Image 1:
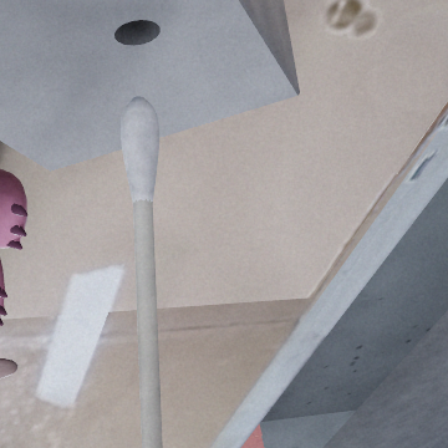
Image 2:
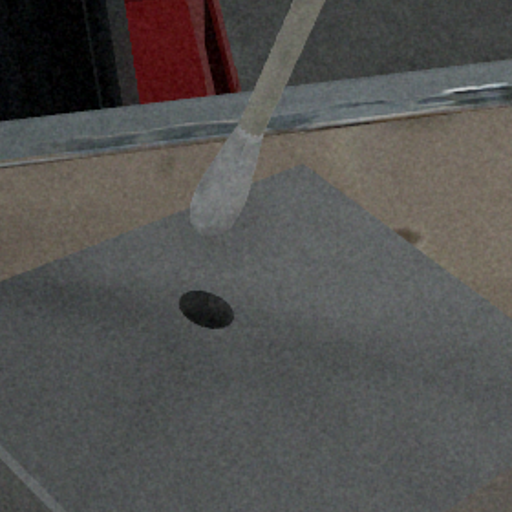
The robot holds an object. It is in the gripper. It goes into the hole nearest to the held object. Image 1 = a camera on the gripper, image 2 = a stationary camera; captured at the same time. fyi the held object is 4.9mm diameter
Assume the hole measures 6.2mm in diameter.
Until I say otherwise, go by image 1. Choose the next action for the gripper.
Tilt the object's tail end 5° right, pivoting on its leading end. Move the object 1 mm right and 5 mm away from the camera. Then slide it straight in.
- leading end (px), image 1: (138, 97)
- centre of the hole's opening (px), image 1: (137, 33)
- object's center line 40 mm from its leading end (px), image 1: (151, 413)
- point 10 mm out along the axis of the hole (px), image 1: (147, 102)
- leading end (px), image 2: (203, 234)
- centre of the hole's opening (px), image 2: (206, 309)
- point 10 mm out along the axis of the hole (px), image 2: (235, 237)
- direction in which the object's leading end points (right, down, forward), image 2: [-0.23, 0.64, 0.73]
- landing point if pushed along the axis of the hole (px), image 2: (171, 319)
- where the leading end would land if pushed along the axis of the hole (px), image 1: (126, 14)
